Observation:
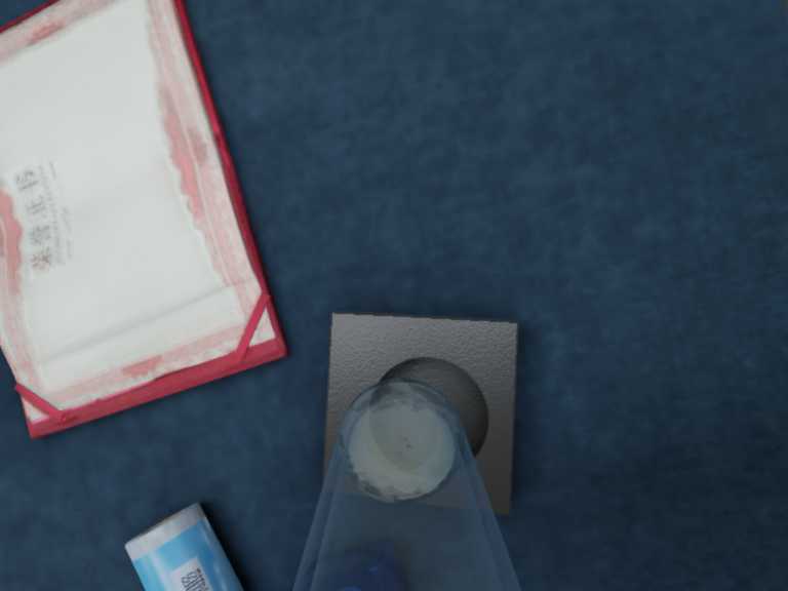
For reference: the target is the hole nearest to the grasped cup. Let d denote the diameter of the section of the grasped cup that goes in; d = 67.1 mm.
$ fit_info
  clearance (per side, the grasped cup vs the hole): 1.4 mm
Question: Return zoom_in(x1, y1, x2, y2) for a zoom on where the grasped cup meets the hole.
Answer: zoom_in(190, 200, 540, 550)
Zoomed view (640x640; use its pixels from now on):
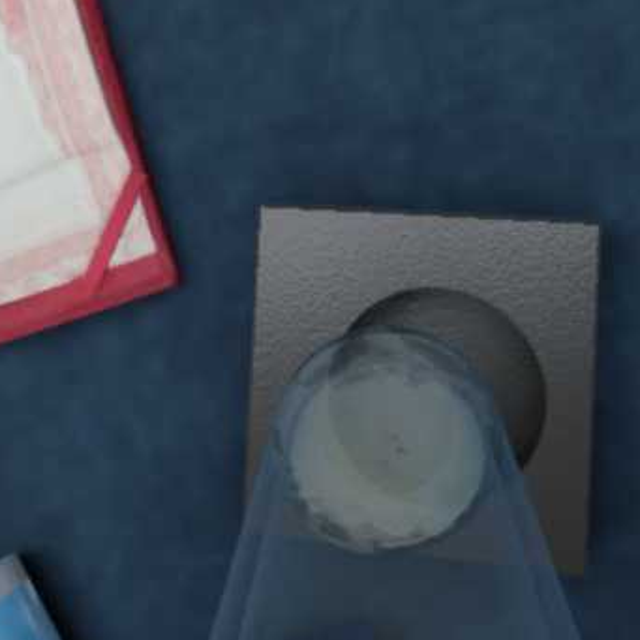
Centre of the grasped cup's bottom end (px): (386, 431)
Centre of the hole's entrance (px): (434, 397)
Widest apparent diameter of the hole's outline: 225 px
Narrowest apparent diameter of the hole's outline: 213 px
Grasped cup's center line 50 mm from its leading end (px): (390, 514)
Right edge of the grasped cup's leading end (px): (496, 428)
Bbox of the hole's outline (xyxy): [327, 287, 546, 507]
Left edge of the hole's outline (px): (327, 392)
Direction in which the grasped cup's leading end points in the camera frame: [0.00, -0.12, 0.99]
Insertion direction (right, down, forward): [0.20, 0.02, 0.98]
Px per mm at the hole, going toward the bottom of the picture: 3.2
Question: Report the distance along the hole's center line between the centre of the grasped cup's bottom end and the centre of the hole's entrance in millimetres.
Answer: Can't tell exactly when looking along the axis: roughly 8 to 38 mm. A look from the side would help.
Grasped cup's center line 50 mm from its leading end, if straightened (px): (348, 485)
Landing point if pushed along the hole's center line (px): (396, 417)
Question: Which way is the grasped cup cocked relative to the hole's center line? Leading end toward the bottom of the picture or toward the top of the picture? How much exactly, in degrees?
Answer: Up, 7.8°
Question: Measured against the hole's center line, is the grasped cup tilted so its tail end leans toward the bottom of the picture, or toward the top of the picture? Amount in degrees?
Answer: Down, 7.8°
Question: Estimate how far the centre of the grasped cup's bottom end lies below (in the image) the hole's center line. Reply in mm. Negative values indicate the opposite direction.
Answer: 6.9
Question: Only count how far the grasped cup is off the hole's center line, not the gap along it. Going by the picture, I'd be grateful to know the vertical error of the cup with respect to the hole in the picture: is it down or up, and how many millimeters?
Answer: Down, 6.9 mm
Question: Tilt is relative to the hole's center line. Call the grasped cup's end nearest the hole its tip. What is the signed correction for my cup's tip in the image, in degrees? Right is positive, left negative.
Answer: 11.6°
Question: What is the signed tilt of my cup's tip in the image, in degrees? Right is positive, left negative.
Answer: -11.6°
